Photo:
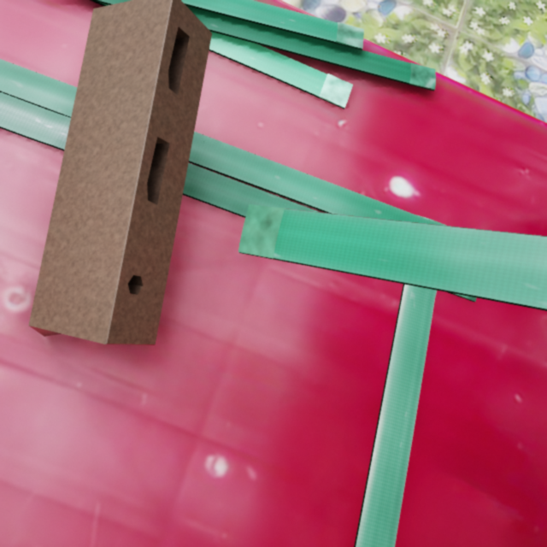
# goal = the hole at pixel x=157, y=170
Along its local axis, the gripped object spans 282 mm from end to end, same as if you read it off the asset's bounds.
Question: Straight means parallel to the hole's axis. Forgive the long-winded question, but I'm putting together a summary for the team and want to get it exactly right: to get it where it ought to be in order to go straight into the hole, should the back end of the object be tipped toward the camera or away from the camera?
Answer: Away
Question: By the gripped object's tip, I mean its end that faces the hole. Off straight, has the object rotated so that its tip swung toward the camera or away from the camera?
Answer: Away from the camera
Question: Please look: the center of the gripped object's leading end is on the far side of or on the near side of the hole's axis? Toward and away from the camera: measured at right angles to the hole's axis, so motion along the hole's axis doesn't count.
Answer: Far side
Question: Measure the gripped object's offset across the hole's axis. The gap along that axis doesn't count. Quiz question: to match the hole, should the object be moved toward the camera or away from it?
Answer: Toward it
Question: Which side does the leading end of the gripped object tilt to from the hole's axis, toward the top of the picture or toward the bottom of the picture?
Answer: Up
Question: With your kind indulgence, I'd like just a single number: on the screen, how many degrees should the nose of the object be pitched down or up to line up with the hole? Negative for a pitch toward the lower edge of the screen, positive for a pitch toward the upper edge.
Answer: -3°
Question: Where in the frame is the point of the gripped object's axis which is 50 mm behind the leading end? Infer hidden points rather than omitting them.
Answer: [392, 250]
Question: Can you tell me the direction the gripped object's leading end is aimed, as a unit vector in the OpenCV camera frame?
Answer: [-0.79, -0.17, 0.59]
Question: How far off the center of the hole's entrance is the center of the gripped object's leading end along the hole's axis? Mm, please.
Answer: 27.3 mm
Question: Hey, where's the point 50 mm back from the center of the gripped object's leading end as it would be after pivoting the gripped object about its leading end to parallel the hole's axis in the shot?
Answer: [403, 240]
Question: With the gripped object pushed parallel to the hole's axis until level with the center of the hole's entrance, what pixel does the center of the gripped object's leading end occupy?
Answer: [176, 223]
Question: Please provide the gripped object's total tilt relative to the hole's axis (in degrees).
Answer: 10°
